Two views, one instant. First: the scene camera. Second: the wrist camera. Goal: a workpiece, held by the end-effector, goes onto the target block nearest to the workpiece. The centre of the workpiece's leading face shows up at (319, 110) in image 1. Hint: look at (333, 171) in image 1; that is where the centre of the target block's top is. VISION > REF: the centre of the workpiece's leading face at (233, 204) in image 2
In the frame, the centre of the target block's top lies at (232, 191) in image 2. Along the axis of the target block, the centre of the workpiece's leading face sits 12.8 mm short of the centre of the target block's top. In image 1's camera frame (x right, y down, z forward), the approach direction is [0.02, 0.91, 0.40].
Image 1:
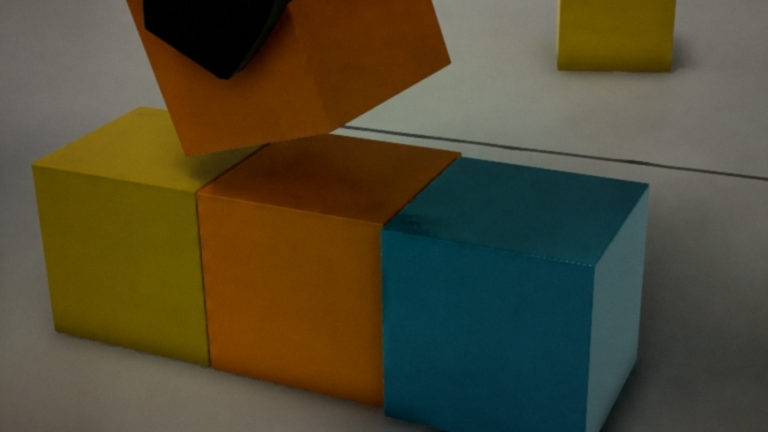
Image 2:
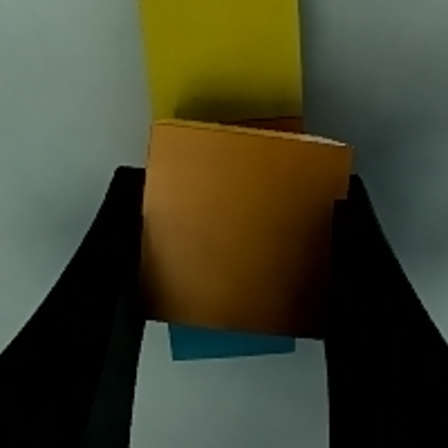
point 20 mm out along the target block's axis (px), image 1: (330, 76)
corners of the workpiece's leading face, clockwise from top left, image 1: (184, 157), (309, 92), (452, 63), (331, 132)
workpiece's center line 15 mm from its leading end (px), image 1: (294, 38)
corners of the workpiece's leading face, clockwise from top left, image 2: (165, 117), (320, 136), (298, 287), (147, 269)
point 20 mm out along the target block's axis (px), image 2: (236, 227)
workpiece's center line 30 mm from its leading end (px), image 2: (238, 226)
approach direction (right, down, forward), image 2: [0.05, -0.40, 0.91]
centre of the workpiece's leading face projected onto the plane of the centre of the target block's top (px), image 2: (231, 182)
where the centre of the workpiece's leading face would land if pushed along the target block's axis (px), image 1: (321, 170)
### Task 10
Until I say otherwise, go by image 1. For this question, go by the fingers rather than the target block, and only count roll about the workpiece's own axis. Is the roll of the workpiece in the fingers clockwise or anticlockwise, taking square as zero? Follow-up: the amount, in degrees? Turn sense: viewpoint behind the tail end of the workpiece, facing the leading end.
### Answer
clockwise, 5°
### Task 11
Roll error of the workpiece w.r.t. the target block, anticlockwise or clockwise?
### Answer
clockwise
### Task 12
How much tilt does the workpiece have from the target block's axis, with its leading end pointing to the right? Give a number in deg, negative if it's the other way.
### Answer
17
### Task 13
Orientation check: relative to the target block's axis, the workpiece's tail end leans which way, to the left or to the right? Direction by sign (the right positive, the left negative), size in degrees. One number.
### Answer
-17
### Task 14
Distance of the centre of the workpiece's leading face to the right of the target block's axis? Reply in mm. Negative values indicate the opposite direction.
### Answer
-2.4
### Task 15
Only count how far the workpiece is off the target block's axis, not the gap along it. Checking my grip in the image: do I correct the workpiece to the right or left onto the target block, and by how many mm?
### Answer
Right, 2.4 mm
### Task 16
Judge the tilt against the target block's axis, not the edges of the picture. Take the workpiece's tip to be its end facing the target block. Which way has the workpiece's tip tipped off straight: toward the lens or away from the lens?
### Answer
Toward the lens, by 9°.
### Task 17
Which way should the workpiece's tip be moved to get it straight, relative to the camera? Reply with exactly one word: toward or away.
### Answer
away
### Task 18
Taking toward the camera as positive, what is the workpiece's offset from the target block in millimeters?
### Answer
-1.0 mm
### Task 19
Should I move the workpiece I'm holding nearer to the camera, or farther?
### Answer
I should move it nearer.
